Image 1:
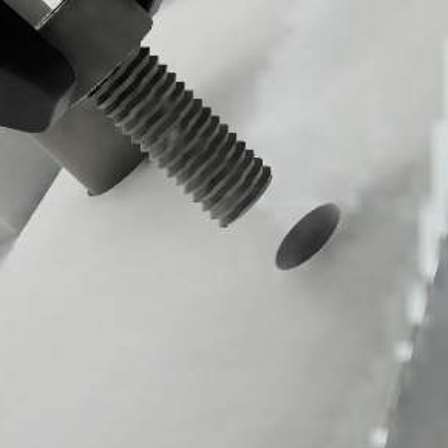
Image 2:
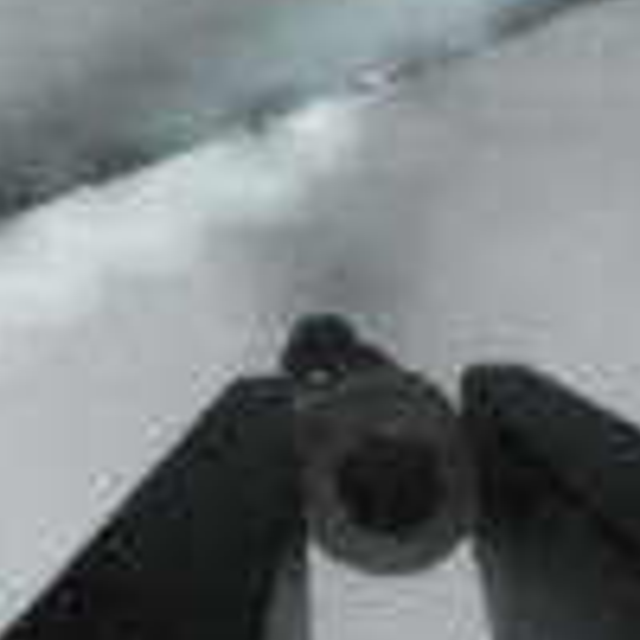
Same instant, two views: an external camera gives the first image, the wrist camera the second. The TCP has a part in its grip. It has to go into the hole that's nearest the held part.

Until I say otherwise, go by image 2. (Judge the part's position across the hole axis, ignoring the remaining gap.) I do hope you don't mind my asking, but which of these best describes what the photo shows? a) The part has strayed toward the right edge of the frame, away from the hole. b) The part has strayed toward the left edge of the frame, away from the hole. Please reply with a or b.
a
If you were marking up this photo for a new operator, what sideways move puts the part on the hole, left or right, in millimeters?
Left, 1 mm
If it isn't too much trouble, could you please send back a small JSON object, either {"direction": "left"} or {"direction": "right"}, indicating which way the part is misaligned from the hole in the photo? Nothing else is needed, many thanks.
{"direction": "right"}
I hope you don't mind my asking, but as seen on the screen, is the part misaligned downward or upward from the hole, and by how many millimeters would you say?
Downward, 2 mm
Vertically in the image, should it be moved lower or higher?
Higher
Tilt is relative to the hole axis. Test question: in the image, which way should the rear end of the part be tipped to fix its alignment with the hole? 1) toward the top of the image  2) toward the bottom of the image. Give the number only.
1
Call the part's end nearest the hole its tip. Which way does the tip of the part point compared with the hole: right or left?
Right
